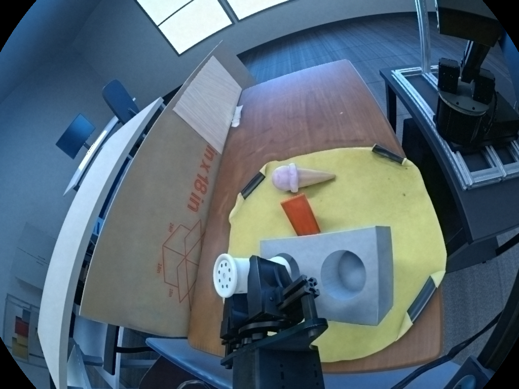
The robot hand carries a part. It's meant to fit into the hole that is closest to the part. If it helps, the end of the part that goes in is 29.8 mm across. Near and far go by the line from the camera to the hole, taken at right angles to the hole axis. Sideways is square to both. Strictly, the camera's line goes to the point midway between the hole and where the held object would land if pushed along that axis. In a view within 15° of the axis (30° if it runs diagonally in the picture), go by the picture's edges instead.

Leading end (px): (278, 274)
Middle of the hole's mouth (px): (283, 273)
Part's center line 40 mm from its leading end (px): (234, 275)
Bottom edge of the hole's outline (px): (286, 293)
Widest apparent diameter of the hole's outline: 41 px
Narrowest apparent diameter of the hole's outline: 30 px
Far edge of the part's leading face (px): (266, 276)
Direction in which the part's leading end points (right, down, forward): [0.79, 0.21, 0.57]
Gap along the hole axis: 2 mm
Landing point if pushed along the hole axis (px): (280, 274)
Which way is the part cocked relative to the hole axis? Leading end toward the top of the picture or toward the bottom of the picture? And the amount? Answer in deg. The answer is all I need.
Down, 5 degrees
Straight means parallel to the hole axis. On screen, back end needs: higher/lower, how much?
Lower, 5°
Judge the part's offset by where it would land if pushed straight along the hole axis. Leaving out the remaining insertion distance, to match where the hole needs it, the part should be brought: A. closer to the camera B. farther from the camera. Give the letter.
A
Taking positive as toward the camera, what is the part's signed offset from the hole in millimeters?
-4 mm
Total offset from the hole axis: 4 mm
